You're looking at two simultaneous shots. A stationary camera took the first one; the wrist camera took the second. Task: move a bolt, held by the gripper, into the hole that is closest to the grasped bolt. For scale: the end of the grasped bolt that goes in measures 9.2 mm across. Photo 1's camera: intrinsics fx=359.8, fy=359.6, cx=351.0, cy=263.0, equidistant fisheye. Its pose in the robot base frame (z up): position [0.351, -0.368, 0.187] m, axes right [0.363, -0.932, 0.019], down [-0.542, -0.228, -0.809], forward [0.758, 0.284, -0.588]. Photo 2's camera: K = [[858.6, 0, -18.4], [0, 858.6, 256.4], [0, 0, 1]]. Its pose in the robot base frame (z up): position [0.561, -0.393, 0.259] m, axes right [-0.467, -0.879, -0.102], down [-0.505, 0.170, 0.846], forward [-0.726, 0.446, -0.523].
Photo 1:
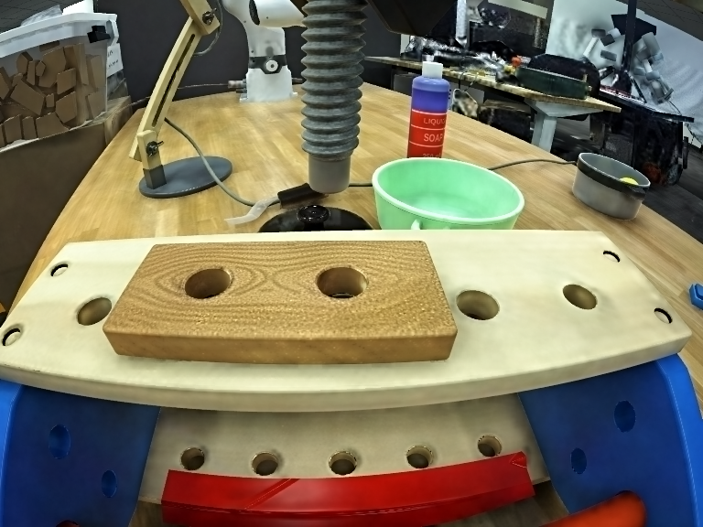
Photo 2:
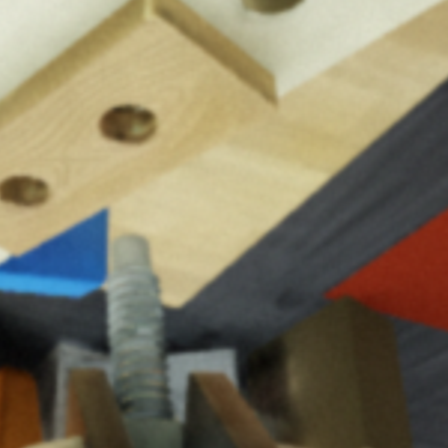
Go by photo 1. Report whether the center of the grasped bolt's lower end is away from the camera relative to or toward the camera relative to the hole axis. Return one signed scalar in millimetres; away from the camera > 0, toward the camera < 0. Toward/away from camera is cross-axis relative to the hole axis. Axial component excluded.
-4.0
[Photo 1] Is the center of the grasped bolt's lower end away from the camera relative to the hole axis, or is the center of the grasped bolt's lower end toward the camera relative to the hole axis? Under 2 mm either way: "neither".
Toward
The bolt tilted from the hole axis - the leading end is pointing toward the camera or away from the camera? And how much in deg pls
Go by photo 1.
Away, 5 degrees
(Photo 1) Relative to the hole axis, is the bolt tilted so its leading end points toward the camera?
No
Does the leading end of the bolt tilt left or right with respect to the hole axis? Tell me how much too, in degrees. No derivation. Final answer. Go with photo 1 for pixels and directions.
Left, 2 degrees
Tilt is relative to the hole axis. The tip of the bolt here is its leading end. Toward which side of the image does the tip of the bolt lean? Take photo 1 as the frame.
Left
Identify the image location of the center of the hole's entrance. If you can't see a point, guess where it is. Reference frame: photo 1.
x=341, y=280
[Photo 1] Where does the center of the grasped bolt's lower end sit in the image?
x=328, y=185
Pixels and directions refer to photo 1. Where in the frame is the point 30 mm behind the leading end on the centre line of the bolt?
x=333, y=38
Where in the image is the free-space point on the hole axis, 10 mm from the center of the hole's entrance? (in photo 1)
x=342, y=248
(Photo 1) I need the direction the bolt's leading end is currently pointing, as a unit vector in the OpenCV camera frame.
[-0.05, 0.76, 0.65]
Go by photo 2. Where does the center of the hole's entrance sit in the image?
x=128, y=125
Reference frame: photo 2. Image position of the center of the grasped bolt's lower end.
x=129, y=243
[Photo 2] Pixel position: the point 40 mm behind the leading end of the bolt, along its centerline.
x=144, y=422
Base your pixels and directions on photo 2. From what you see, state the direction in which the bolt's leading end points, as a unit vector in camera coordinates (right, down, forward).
[0.02, -0.87, 0.50]
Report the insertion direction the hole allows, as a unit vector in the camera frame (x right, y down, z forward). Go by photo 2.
[0.10, -0.85, 0.52]
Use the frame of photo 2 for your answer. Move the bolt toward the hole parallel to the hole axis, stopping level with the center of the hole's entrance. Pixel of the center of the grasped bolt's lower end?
x=130, y=139
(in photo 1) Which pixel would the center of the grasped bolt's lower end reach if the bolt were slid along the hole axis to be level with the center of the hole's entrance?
x=330, y=290
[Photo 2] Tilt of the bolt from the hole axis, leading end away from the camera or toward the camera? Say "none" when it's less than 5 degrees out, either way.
none
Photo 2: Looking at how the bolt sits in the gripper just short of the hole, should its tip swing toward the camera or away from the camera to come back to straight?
Its tip should swing 2° away from the camera.
